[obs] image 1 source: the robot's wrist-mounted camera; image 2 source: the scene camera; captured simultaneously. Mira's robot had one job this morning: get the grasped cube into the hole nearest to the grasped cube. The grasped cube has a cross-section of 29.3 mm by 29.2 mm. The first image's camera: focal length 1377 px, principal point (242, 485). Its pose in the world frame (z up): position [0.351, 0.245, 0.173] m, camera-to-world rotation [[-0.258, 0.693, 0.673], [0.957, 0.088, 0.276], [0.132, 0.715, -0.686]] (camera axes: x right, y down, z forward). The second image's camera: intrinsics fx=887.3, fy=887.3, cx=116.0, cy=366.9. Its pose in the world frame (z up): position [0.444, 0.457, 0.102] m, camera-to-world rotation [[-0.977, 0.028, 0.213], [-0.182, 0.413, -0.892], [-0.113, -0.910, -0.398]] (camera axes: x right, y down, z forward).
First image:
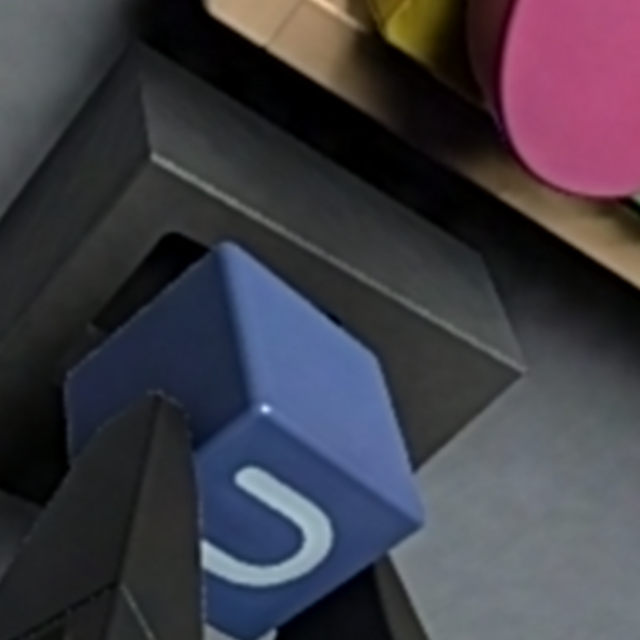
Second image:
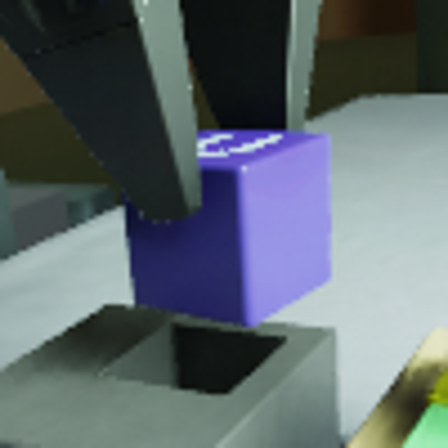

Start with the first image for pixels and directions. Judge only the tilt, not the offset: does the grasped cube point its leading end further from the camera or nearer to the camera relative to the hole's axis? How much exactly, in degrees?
0.0°

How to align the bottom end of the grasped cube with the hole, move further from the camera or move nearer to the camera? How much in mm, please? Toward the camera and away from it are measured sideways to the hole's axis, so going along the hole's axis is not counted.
8 mm further

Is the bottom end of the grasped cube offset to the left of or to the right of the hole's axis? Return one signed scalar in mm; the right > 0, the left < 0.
3

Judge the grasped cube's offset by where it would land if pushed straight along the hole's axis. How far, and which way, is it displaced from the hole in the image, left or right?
3 mm right

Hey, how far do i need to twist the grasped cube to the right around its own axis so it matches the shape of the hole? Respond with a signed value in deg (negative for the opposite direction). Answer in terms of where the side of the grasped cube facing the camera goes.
-9.1

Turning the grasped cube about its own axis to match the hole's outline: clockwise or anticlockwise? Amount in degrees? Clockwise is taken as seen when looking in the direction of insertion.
9.1° anticlockwise
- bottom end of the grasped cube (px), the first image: (221, 367)
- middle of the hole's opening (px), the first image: (195, 351)
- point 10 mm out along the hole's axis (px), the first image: (203, 400)
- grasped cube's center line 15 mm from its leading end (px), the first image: (237, 450)
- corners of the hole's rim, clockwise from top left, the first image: (169, 226), (346, 324), (216, 457), (43, 379)
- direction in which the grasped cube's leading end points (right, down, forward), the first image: [-0.14, -0.71, 0.69]
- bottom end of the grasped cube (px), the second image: (232, 293)
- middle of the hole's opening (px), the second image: (194, 356)
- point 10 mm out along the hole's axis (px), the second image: (190, 311)
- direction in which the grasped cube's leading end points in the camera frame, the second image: [0.11, 0.91, 0.40]
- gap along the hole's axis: 13 mm
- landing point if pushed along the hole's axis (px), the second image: (236, 354)
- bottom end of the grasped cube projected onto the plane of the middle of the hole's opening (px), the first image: (209, 302)

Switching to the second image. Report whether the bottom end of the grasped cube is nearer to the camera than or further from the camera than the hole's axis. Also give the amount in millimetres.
1 mm nearer

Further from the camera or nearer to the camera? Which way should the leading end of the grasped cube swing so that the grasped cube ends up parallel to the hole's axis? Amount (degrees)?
0.3° nearer
